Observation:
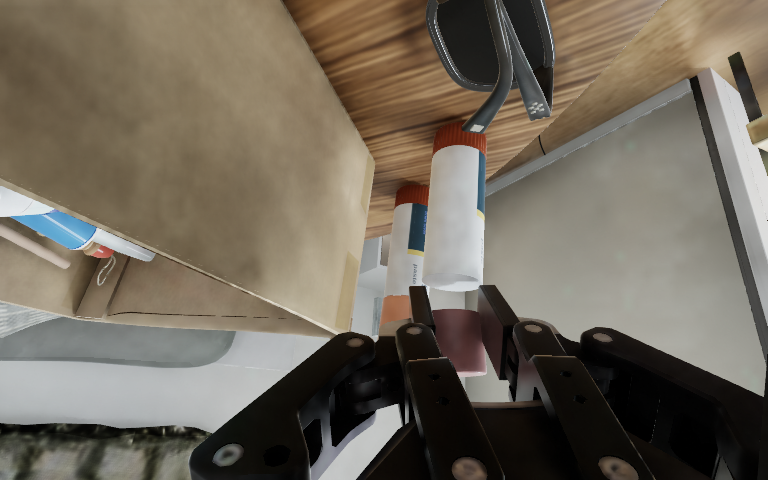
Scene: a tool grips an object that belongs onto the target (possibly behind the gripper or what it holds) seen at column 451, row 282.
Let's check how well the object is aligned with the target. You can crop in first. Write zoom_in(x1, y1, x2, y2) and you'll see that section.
zoom_in(380, 250, 510, 380)
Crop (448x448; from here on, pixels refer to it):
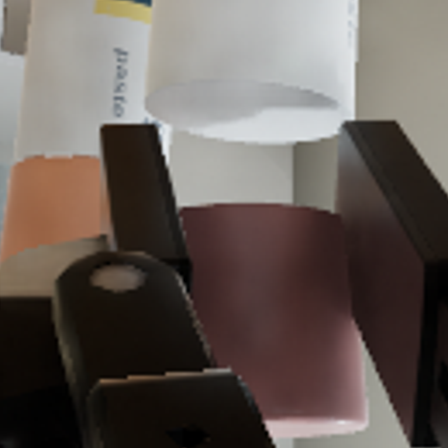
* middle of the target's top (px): (246, 113)
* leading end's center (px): (240, 227)
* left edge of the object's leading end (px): (131, 228)
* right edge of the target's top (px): (354, 121)
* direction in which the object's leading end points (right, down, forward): [0.02, -0.92, 0.39]
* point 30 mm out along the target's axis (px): (233, 351)
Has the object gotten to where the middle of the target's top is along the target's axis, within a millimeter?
no
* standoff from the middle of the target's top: 14.3 mm
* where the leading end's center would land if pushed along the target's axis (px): (246, 119)
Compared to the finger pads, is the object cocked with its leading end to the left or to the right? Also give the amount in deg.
2 deg right
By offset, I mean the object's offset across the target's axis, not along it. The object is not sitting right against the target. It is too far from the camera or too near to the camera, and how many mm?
Too far from the camera, by 2.6 mm.
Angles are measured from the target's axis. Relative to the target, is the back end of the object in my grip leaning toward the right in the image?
Yes
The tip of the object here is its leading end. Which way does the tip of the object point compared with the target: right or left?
Left
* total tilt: 6 deg
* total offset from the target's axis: 2.6 mm
